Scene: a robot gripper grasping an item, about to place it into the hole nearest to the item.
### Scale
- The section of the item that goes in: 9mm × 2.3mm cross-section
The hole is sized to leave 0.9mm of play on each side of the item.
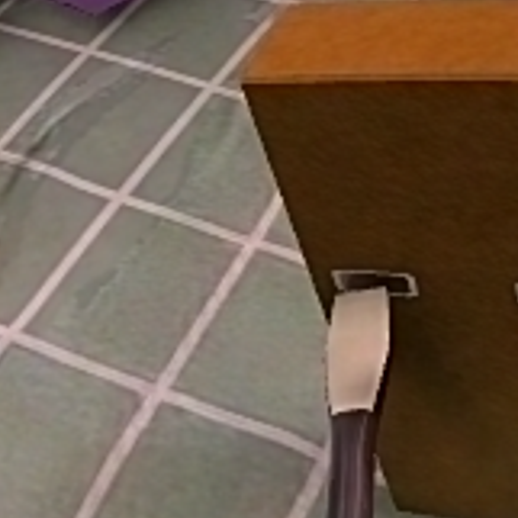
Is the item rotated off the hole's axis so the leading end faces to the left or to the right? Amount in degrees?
left, 12 deg
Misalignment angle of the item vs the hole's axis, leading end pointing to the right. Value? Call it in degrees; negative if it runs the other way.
-12
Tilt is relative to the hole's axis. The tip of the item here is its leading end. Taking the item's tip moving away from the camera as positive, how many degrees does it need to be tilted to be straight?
-14°
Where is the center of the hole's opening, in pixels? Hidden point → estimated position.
(374, 283)
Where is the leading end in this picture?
(361, 293)
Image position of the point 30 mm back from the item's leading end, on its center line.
(353, 446)
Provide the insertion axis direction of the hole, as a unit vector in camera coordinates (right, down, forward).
[0.30, -0.74, 0.60]
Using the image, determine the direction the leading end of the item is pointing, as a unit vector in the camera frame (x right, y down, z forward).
[0.04, -0.66, 0.75]
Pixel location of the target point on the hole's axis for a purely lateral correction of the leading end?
(370, 294)
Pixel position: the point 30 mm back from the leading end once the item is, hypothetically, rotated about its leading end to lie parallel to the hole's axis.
(290, 461)
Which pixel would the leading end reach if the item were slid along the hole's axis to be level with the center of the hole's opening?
(366, 282)
